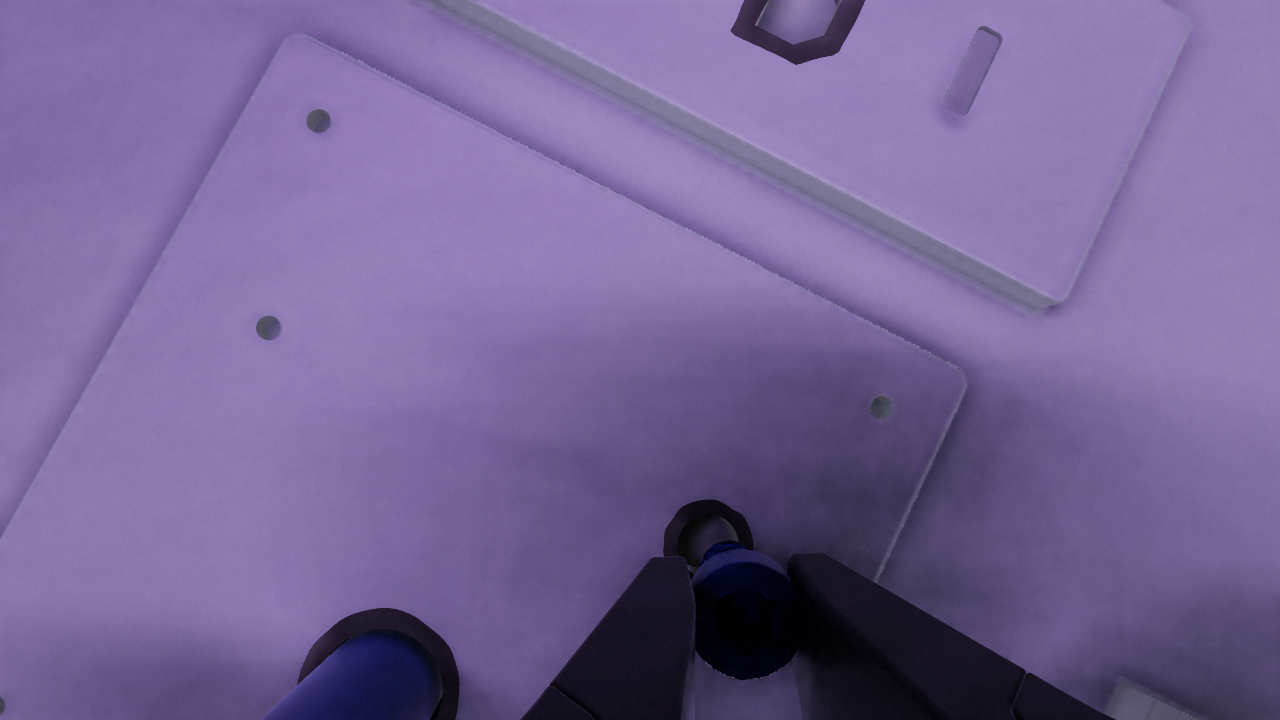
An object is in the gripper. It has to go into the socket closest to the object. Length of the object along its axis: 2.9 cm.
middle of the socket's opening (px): [708, 545]
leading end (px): [728, 569]
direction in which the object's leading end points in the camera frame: [0.05, 0.03, 1.00]
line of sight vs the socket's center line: 11°
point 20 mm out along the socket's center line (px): [731, 568]
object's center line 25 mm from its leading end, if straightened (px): [764, 604]
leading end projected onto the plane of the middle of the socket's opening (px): [728, 568]
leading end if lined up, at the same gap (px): [709, 546]
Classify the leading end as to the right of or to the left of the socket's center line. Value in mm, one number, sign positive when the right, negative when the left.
2.7
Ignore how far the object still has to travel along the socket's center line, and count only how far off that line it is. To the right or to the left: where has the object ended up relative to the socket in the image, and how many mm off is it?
To the right, 2.7 mm
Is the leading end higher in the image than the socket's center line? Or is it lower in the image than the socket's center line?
lower
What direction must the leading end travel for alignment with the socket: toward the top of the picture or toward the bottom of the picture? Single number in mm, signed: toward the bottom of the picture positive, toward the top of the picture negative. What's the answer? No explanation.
-3.2
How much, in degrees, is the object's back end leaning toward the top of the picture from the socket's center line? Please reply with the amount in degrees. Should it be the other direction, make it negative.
-2
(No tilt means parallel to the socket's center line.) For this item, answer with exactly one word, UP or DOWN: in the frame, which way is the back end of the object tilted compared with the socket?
DOWN
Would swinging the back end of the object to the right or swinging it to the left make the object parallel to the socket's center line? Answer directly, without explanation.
right
